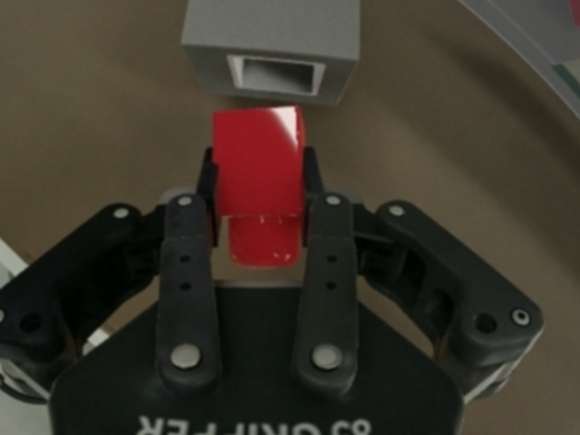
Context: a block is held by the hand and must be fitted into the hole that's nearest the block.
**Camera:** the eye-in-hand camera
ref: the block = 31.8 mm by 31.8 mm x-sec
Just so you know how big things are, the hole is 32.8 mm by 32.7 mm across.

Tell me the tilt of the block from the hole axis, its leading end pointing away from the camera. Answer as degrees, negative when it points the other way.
+2
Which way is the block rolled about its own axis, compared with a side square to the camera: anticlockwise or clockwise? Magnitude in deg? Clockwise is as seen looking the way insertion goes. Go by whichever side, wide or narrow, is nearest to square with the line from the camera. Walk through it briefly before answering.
Across its leading end, its midline runs from [223, 122] to [302, 117]
Square to the camera, that would run from [222, 121] to [302, 119]
So it's rolled about 9° anticlockwise
=> Anticlockwise, 9°
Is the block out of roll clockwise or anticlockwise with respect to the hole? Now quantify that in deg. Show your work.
Across its leading end, its midline runs from [223, 122] to [302, 117]
Matched to the hole, that would run from [222, 121] to [302, 119]
So it's rolled about 8° anticlockwise
=> Anticlockwise, 8°
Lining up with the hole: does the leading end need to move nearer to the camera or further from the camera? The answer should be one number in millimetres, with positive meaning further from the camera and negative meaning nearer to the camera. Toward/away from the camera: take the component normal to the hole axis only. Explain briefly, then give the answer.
Leading end at [262, 120], hole at [276, 76]
Gap along the axis ≈ 19.7 mm
Pushed straight in, it lands at [267, 74]
Its miss has a component of 1.7 px nearer to the camera
Scale that way ≈ 0.88 px/mm
Offset = 1.7 / 0.88 = 1.9 mm
=> +1.9
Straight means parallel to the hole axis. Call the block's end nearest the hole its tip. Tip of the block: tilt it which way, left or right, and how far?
8° to the right
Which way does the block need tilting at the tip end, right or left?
Right
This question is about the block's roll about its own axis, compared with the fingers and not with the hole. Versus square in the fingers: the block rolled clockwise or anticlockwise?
Anticlockwise
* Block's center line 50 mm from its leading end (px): [264, 248]
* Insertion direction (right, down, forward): [0.13, -0.98, 0.12]
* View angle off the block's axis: 74°
